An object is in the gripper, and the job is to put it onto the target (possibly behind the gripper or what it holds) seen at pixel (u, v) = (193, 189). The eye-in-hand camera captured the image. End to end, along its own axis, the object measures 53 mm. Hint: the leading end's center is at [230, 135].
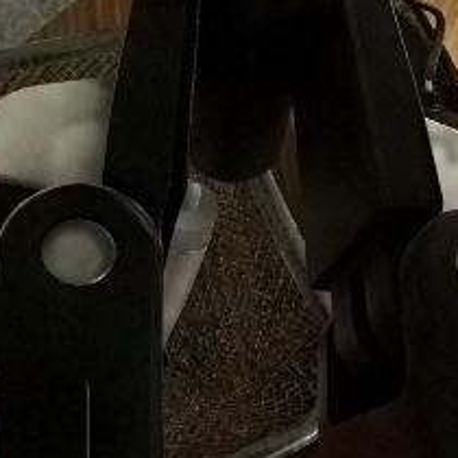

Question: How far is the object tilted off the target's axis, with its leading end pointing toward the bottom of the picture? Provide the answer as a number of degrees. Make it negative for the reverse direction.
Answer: 10

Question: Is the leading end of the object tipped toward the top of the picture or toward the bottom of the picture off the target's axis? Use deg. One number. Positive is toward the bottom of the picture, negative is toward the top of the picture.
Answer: 10

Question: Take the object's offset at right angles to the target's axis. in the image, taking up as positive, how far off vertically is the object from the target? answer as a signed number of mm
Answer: +2.3 mm

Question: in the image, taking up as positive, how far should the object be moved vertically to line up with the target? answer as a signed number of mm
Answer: -2.3 mm

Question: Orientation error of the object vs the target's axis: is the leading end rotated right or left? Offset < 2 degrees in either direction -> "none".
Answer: Right
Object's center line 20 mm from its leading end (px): [241, 65]
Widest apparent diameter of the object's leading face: 106 px
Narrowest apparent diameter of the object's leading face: 89 px
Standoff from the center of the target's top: 28.1 mm
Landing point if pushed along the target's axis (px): [194, 179]
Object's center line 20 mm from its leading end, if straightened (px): [269, 89]
